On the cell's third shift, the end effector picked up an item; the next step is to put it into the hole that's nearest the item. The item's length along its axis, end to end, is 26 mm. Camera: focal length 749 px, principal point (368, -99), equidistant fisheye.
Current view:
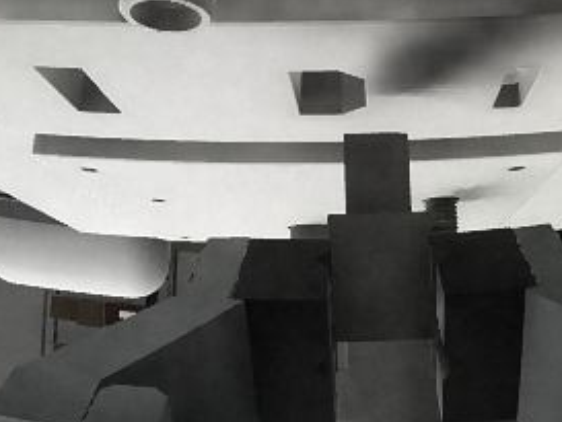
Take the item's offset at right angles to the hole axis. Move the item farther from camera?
Yes
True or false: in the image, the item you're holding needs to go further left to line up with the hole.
True
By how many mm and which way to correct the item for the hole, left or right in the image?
6.2 mm left
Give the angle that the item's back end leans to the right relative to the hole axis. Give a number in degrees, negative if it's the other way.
0.7
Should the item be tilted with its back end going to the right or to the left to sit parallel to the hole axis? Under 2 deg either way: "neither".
neither
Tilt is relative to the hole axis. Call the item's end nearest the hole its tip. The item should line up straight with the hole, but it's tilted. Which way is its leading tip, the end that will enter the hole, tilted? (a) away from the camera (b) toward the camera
b
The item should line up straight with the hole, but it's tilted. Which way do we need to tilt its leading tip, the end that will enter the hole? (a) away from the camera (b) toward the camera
a
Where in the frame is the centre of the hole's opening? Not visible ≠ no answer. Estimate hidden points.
(329, 95)
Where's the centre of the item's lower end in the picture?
(375, 140)
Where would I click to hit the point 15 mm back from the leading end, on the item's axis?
(379, 250)
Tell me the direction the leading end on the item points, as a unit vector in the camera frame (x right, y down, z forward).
[-0.03, -0.91, 0.42]
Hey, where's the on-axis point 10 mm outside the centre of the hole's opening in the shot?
(329, 162)
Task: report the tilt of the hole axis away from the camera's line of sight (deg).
70.5 deg
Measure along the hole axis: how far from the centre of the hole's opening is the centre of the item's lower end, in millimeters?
7.7 mm
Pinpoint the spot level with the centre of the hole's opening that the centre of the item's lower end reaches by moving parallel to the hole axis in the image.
(373, 87)
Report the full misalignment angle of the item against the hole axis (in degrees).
9.5 deg
